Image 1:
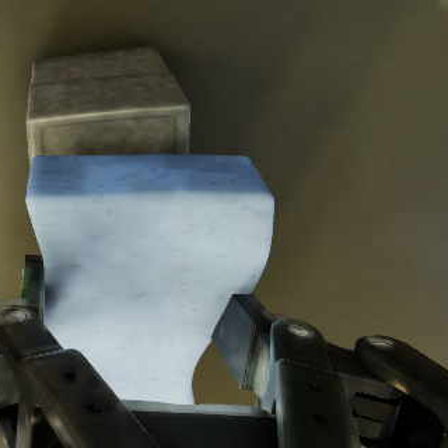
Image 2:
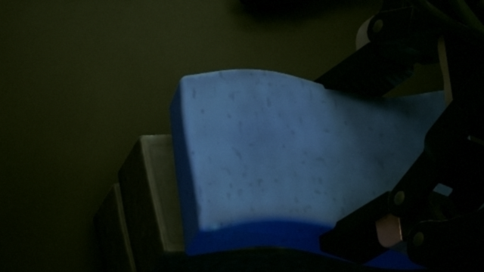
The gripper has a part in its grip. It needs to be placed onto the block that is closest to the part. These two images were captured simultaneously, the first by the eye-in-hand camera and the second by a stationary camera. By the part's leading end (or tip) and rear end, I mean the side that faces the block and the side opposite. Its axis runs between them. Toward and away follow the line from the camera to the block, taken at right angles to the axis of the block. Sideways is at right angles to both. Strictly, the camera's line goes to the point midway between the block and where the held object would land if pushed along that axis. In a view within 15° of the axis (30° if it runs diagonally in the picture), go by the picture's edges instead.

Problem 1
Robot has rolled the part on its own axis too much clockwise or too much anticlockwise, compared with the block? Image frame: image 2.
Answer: clockwise
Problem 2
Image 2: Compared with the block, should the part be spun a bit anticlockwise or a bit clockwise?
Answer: anticlockwise
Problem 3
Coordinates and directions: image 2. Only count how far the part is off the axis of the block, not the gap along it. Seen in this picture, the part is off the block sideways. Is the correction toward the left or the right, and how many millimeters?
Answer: Toward the left, 2 mm
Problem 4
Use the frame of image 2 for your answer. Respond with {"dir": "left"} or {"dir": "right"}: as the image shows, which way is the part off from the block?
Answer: {"dir": "right"}
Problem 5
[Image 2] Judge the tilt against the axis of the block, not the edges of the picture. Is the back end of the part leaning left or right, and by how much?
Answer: Left, 3.7°
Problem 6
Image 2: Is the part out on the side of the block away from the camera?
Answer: No
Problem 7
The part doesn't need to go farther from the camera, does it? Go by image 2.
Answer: Yes, it does.
